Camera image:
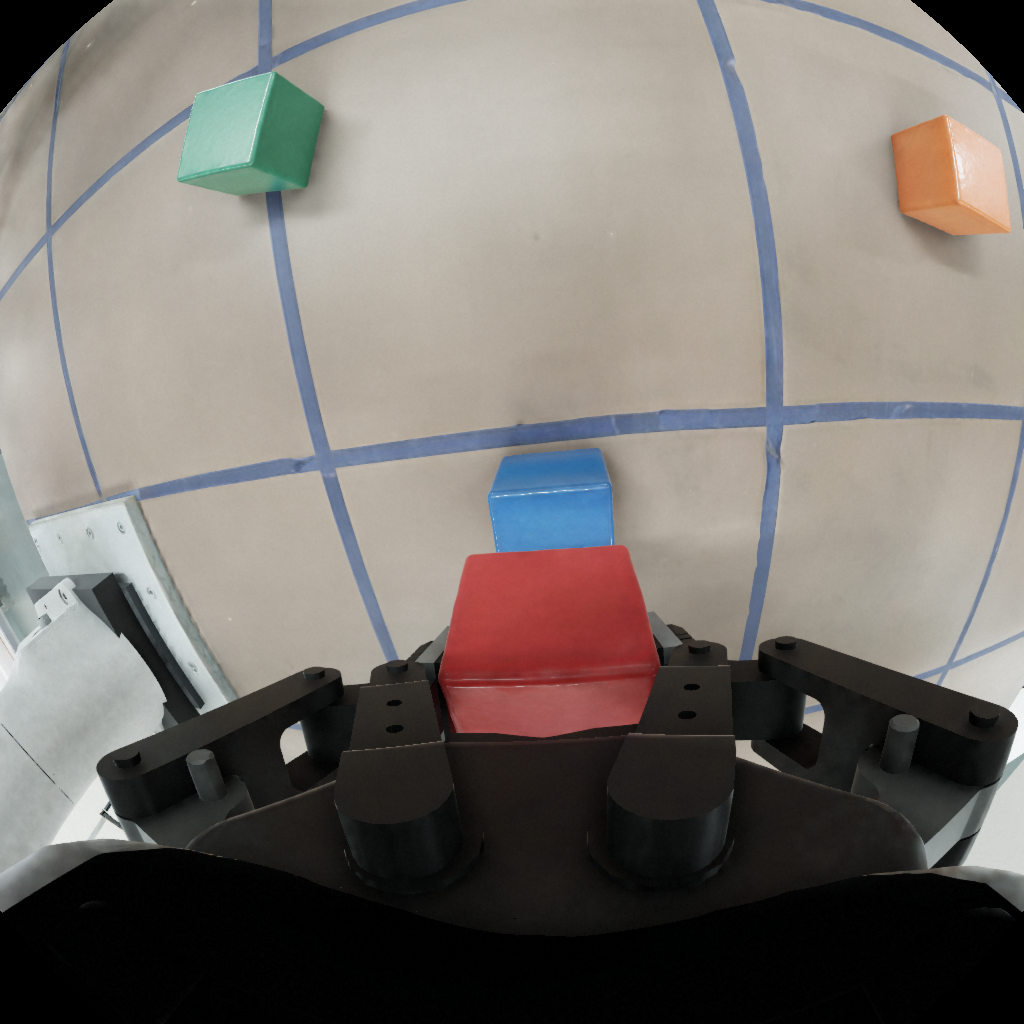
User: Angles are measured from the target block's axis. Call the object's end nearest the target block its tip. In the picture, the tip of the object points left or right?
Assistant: left
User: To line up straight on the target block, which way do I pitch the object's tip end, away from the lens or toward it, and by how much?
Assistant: Away from the lens, 4°
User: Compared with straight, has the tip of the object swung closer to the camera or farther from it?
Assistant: closer
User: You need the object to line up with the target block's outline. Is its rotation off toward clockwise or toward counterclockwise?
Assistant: It's off toward clockwise.
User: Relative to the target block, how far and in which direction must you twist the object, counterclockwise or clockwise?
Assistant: Twist it 2° counterclockwise.
